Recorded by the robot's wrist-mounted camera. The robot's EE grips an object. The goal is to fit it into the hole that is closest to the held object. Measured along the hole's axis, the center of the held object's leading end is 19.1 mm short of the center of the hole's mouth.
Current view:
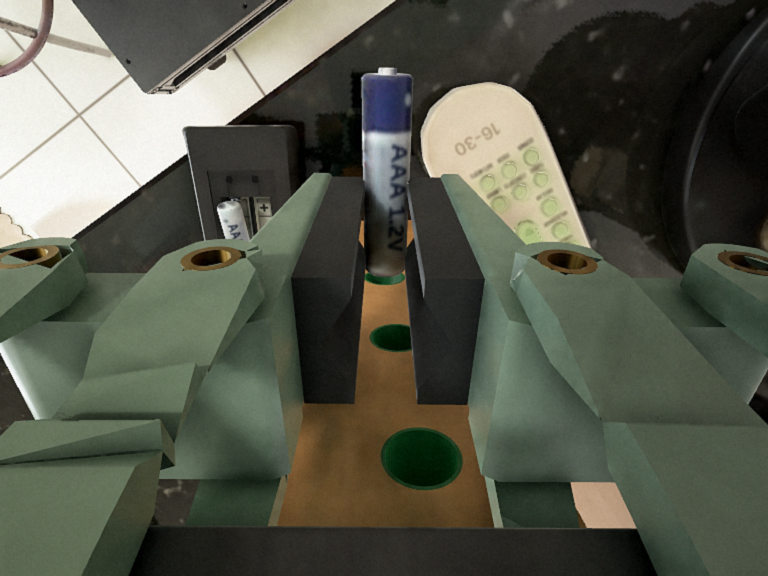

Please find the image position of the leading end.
[385, 269]

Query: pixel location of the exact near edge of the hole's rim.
[397, 350]

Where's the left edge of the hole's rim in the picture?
[372, 336]

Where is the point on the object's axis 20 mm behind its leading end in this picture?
[386, 190]

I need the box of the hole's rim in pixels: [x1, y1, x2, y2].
[372, 325, 421, 350]

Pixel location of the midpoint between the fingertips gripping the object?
[385, 225]

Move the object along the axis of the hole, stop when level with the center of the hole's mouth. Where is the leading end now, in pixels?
[384, 336]

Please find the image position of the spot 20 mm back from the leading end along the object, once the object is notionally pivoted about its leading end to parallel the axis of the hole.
[385, 188]

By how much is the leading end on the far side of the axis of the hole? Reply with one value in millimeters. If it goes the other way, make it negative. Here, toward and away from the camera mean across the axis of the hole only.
0.4

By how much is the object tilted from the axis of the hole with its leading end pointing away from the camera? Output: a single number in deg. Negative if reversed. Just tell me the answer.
5

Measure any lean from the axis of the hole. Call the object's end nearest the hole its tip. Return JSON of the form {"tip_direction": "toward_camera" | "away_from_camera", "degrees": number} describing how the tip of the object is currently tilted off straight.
{"tip_direction": "away_from_camera", "degrees": 5}
